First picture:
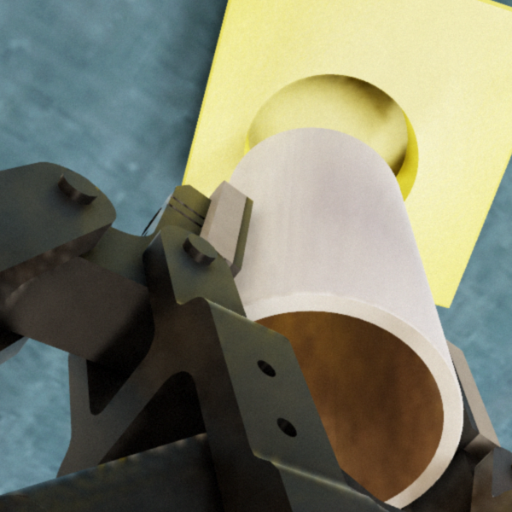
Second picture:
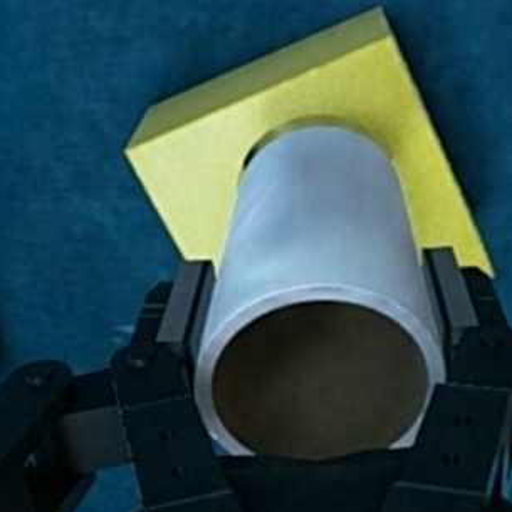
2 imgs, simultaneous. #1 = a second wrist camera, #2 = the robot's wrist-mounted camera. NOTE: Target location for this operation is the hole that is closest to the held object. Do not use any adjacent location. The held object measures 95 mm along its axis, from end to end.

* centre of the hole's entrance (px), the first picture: (331, 159)
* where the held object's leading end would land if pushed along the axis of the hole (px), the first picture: (311, 179)
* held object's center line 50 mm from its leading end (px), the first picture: (314, 294)
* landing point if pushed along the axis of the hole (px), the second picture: (319, 163)

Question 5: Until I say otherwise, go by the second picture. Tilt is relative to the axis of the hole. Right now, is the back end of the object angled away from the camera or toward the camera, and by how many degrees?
Toward the camera, 2 degrees

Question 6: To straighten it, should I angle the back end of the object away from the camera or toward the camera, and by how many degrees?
Away from the camera, 2 degrees
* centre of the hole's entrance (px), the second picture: (317, 188)
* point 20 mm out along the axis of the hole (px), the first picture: (335, 177)
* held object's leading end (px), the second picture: (319, 202)
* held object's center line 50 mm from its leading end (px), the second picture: (319, 281)

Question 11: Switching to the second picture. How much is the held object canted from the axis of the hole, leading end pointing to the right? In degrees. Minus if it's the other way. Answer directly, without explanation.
0
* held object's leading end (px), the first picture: (314, 210)
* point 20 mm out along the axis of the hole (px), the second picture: (317, 214)

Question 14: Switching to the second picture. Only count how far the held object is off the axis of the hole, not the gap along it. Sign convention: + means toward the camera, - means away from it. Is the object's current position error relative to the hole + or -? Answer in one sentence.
The error is +.

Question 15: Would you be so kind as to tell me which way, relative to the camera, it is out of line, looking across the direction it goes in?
Toward the camera
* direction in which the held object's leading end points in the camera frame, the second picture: [-0.03, -0.24, 0.97]

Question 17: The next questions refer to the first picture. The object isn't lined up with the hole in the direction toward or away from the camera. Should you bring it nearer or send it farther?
Nearer
